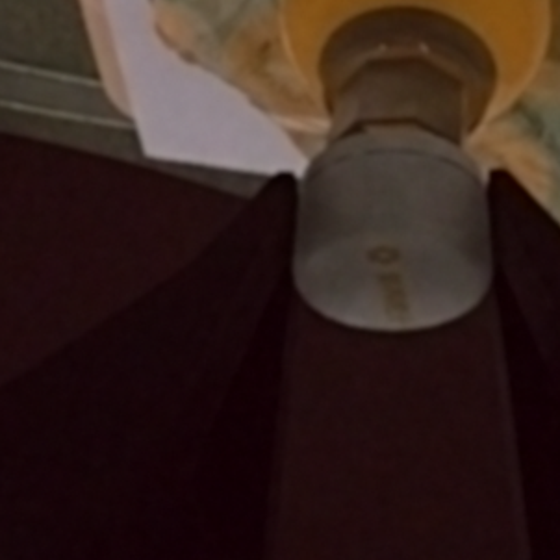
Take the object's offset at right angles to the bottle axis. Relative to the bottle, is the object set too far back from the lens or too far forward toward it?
Too far forward toward the lens, 1.7 mm.

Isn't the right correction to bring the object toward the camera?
No

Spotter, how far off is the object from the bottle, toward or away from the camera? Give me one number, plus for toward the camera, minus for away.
+1.7 mm

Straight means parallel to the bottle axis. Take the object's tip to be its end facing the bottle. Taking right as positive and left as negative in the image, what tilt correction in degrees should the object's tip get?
5°
